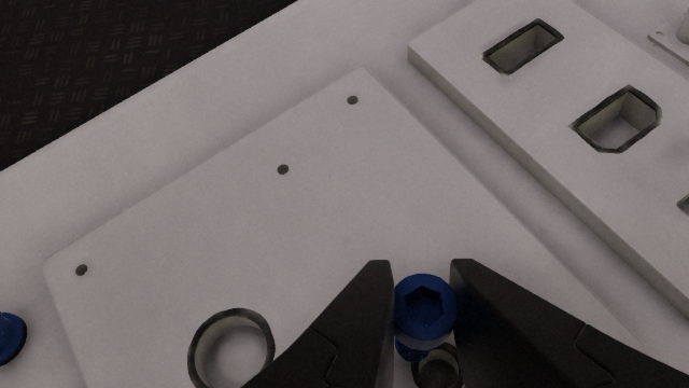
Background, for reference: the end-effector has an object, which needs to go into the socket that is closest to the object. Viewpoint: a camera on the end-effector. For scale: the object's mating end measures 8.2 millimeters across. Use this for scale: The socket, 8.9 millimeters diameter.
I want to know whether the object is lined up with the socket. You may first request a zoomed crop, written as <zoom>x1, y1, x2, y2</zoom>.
<zoom>350, 228, 510, 388</zoom>
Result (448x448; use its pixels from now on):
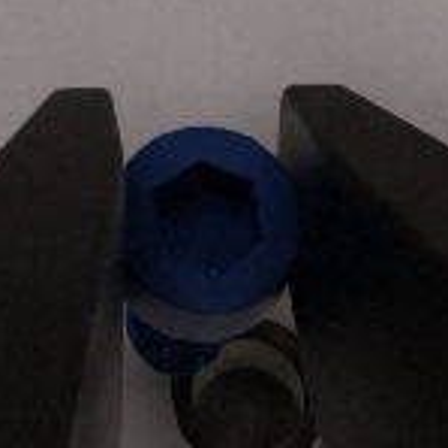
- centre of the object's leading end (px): [175, 324]
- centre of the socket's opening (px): [247, 394]
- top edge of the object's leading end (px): [172, 273]
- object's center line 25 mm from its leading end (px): [203, 228]
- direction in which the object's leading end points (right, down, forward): [0.03, 0.49, 0.87]
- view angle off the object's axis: 15°
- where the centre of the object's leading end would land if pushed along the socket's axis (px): [176, 331]
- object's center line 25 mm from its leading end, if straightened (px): [161, 224]
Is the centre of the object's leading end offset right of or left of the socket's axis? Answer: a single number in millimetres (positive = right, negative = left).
-5.4
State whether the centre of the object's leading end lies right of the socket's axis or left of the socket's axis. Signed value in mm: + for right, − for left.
-5.4
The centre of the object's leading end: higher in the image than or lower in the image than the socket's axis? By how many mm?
higher, 5.2 mm
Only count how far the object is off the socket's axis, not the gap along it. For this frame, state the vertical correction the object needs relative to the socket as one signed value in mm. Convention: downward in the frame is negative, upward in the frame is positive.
-5.2 mm
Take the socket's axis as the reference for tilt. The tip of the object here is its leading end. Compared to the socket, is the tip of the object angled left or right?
Left.
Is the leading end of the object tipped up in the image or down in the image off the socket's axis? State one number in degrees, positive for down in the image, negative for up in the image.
-1
